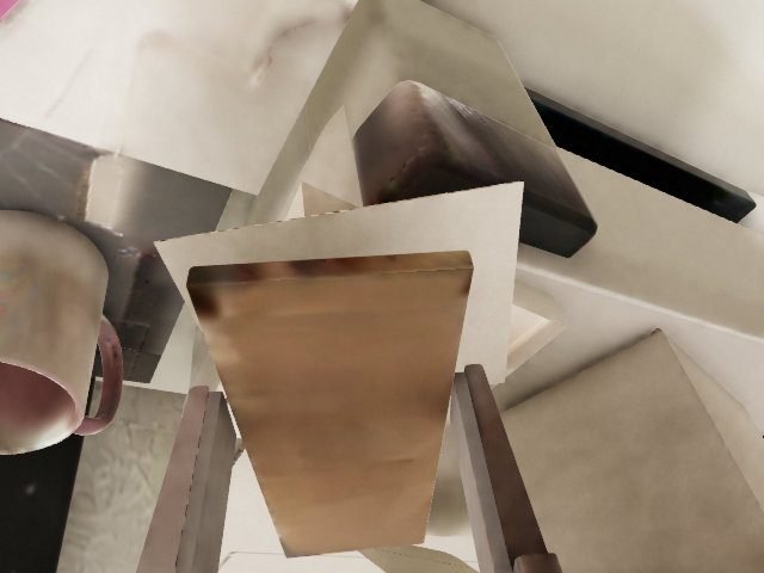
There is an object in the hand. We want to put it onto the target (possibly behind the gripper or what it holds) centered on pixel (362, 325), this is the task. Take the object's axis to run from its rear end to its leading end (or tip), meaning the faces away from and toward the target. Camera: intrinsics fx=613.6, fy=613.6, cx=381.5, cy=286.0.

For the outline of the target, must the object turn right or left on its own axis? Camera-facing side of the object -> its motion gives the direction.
left
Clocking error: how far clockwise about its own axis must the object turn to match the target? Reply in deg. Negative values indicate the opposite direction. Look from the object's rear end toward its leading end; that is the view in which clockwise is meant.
-5
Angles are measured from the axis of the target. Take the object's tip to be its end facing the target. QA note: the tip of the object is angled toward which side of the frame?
Right
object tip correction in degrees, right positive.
-3
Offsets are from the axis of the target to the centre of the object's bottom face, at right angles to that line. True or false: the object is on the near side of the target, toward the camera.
True
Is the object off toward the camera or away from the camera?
toward the camera
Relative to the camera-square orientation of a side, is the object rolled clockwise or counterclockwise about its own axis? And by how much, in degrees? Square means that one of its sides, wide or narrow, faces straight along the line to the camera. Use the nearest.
2° counterclockwise
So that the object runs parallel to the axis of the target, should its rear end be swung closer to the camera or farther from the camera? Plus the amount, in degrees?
1° farther
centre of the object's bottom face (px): [348, 439]
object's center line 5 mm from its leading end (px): [349, 456]
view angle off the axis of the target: 52°
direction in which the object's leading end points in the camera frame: [-0.07, -0.73, 0.68]
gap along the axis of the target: 42.9 mm
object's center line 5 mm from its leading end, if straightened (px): [350, 456]
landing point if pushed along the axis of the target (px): [335, 318]
